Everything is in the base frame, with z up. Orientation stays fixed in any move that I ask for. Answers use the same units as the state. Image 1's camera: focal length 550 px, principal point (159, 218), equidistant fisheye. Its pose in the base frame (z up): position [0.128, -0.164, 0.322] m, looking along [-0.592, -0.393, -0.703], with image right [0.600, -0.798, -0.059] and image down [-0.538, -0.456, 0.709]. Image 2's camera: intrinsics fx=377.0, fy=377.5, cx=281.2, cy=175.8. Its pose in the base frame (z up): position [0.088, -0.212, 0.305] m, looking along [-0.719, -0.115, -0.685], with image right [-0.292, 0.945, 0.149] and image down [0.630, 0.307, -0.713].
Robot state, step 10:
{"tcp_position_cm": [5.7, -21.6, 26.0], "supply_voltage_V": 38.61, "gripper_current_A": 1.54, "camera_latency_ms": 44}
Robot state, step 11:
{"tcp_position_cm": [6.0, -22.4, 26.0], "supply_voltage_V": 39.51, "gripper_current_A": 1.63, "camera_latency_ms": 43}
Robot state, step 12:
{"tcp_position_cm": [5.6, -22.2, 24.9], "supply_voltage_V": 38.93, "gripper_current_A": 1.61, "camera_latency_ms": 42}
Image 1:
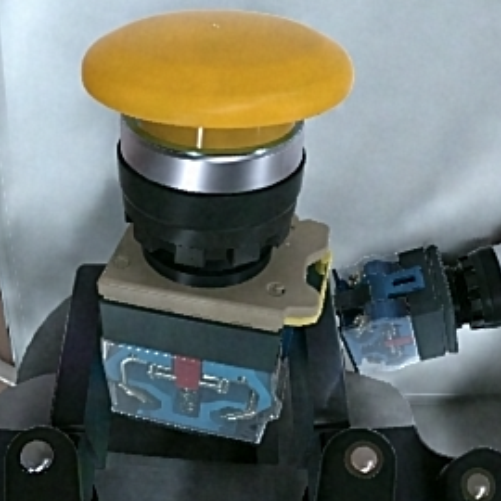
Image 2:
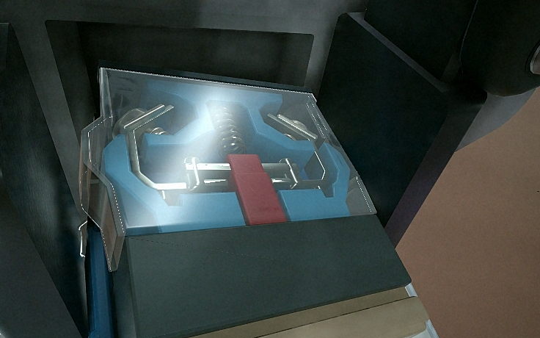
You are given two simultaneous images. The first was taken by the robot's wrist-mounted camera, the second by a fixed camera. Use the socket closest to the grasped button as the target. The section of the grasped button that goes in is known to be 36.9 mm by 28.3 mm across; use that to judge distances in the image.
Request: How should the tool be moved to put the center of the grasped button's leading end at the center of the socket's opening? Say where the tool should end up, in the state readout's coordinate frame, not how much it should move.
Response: [5.1, -22.5, 25.0]
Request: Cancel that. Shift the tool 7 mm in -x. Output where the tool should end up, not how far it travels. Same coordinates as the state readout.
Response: [4.9, -22.2, 24.9]
